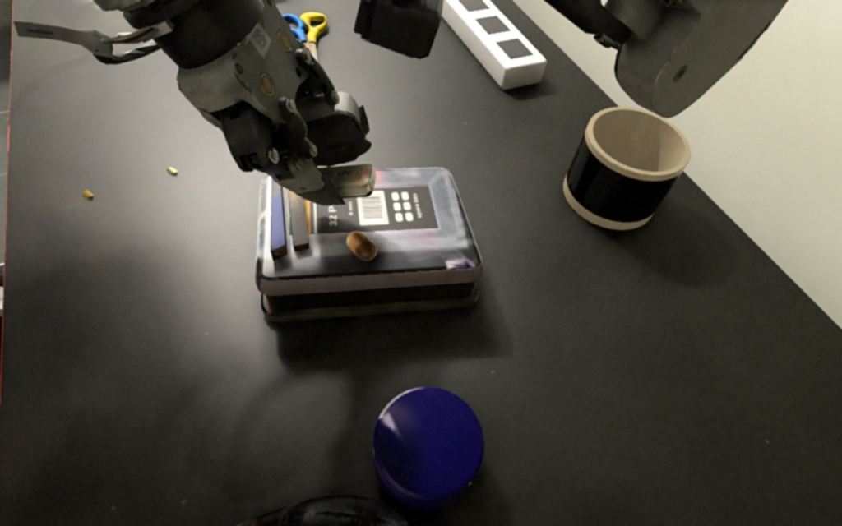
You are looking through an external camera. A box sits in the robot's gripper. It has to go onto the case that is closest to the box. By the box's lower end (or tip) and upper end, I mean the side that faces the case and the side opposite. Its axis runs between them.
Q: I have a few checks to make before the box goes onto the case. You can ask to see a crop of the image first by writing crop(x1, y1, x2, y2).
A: crop(210, 0, 640, 430)
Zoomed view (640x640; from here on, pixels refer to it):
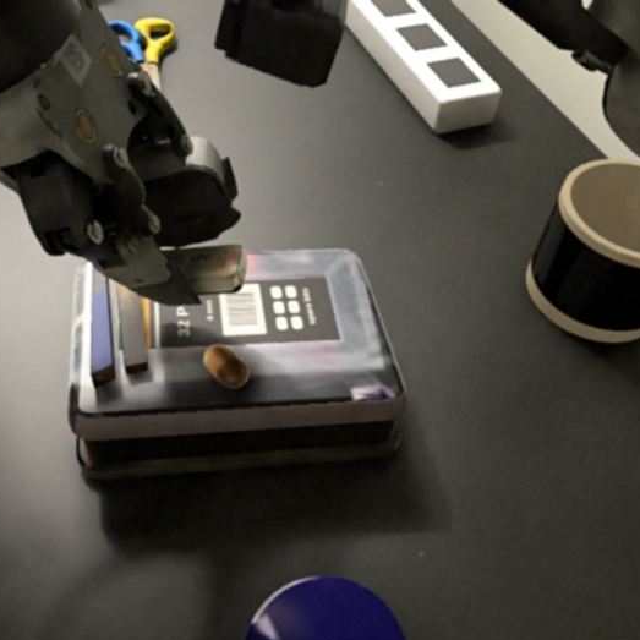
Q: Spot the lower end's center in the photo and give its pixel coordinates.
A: (192, 280)
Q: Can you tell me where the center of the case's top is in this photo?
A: (234, 322)
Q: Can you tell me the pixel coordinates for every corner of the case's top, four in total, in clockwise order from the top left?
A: (81, 256), (366, 246), (403, 395), (70, 416)
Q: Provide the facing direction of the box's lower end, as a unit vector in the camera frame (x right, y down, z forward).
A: [0.17, 0.64, 0.75]
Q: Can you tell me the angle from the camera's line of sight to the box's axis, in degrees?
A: 52.3°
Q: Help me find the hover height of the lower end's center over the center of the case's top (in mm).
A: 30.5 mm
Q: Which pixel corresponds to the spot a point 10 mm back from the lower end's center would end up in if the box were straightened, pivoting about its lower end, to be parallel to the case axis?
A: (191, 265)
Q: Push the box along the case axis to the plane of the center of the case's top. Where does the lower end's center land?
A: (195, 321)
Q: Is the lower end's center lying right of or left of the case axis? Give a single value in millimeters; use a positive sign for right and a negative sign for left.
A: -20.3
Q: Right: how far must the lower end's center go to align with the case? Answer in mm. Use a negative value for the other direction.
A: 20.3
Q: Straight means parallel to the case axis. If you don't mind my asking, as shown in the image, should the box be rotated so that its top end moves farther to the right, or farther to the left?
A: Its top end should move 13.7° farther to the right.
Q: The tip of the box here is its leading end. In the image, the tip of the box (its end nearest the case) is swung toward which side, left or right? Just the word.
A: right
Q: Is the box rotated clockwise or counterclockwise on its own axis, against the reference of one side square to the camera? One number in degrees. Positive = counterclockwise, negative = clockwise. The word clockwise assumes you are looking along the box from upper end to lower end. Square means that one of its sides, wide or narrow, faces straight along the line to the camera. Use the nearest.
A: -25.5
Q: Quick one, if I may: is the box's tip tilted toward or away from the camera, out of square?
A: Toward
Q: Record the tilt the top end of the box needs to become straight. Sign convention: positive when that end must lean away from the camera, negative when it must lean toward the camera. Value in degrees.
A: -6.3°
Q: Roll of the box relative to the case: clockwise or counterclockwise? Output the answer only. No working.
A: Clockwise
